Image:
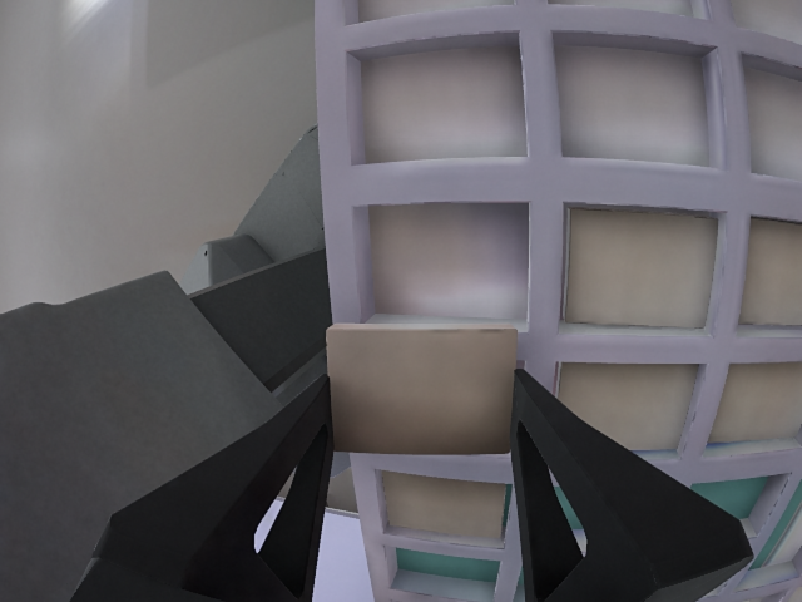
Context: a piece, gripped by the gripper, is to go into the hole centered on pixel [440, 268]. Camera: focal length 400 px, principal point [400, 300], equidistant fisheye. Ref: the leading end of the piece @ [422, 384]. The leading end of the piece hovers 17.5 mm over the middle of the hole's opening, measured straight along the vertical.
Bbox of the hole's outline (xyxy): [352, 201, 531, 333]
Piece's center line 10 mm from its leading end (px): [421, 395]
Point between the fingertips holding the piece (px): [421, 389]
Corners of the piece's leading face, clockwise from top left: [334, 323], [510, 322], [504, 439], [339, 437]
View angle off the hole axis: 16°
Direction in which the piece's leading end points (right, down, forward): [0.08, -0.10, 0.99]
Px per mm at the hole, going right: 3.1
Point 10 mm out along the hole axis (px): [433, 275]
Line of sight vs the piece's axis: 18°
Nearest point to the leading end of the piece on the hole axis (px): [427, 281]
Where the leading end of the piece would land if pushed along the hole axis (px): [434, 361]
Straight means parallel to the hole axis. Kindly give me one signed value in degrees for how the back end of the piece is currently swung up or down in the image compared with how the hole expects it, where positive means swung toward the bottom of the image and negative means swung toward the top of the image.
-11°
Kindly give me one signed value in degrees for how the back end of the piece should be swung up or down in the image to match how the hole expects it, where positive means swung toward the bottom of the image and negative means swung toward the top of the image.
+11°
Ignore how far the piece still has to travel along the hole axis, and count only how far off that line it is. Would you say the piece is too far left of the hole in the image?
Yes
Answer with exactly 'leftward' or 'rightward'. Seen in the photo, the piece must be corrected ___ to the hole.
rightward
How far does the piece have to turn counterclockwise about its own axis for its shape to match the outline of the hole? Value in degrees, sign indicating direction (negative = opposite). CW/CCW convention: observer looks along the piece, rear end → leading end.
1
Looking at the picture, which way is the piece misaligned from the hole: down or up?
Down
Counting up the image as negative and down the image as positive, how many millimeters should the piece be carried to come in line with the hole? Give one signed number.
-32.0 mm
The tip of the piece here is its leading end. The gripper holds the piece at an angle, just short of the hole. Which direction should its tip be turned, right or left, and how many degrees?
Right, 12 degrees
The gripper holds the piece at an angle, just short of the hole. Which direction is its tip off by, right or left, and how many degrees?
Left, 12 degrees
